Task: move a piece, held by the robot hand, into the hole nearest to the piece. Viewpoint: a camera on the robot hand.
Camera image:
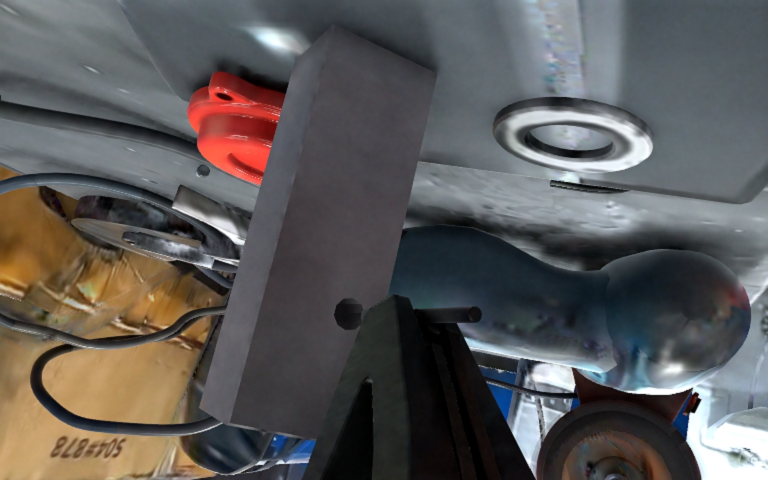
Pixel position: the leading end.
x=369, y=317
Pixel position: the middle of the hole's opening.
x=349, y=314
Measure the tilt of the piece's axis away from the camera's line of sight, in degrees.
26
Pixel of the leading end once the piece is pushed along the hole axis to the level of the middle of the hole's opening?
x=333, y=316
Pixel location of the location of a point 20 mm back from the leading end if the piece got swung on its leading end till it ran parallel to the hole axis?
x=419, y=318
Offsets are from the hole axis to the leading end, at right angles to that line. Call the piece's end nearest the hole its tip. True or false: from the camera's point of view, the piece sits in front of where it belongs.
True
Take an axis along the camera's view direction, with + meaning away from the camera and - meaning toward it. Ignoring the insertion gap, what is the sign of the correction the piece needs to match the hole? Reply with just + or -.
+
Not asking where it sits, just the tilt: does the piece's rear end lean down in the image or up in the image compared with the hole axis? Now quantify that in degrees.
1° up
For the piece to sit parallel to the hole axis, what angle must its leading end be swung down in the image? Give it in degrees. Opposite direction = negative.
-1
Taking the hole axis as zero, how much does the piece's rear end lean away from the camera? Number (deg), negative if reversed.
0
